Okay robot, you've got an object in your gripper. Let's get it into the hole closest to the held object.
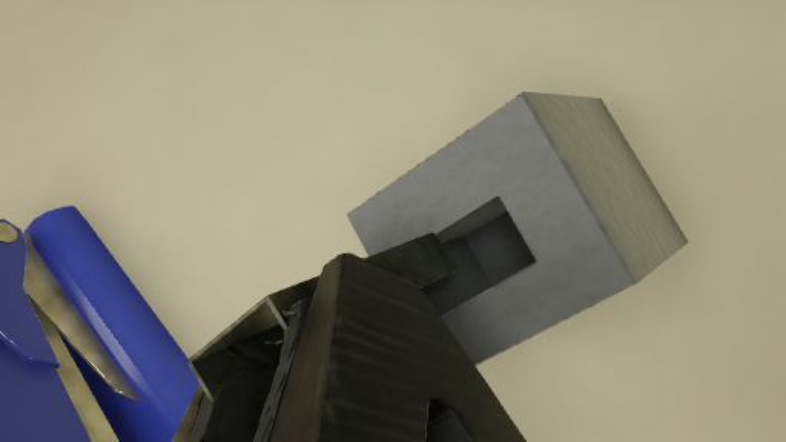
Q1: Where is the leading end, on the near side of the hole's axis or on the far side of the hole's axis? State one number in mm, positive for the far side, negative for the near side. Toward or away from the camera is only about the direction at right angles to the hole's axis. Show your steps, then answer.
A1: Leading end at (410, 275), hole at (465, 258)
Gap along the axis ≈ 1.2 mm
Pushed straight in, it lands at (414, 274)
Its miss has a component of 52.6 px to the far side
Scale that way ≈ 7.1 px/mm
Offset = 52.6 / 7.1 = 7.4 mm
So: 7.4
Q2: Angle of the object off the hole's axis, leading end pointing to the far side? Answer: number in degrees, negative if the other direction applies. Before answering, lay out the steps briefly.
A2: Leading end at (410, 275)
30 mm back along its center line: (267, 342)
If it were straight, that would be at (262, 329)
The difference has a component of 0.6 px to the near side
At about 8.26 px/mm, that's 0.6 / 8.26 = 0.1 mm
Its tail end leans asin(0.1 / 30) = 0° that way
So: 0
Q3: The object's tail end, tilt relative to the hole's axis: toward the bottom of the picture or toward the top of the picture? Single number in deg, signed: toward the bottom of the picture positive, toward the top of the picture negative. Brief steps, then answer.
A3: Leading end at (410, 275)
30 mm back along its center line: (267, 342)
If it were straight, that would be at (262, 329)
The difference has a component of 14.3 px toward the bottom of the picture
At about 10.7 px/mm, that's 14.3 / 10.7 = 1.3 mm
Its tail end leans asin(1.3 / 30) = 2° that way, so its leading end points toward the top of the picture
So: 2
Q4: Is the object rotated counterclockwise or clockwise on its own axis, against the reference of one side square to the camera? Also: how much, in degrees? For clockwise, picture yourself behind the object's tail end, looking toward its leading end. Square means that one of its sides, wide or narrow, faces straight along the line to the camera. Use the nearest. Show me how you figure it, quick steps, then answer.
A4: Across its leading end, its midline runs from (398, 257) to (422, 293)
Square to the camera, that would run from (401, 255) to (419, 295)
So it's rolled about 10° counterclockwise
So: counterclockwise, 10°
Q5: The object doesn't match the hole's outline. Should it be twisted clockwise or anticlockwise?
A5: clockwise
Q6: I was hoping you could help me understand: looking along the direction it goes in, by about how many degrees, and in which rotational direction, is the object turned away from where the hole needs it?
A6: 4° counterclockwise
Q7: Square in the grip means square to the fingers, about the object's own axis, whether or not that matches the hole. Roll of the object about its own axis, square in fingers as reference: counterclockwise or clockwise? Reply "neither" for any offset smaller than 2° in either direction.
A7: neither
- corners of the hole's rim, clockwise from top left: (400, 256), (498, 194), (536, 261), (434, 319)
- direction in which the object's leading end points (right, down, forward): [0.47, -0.15, 0.87]
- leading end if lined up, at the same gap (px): (461, 260)
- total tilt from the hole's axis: 3°
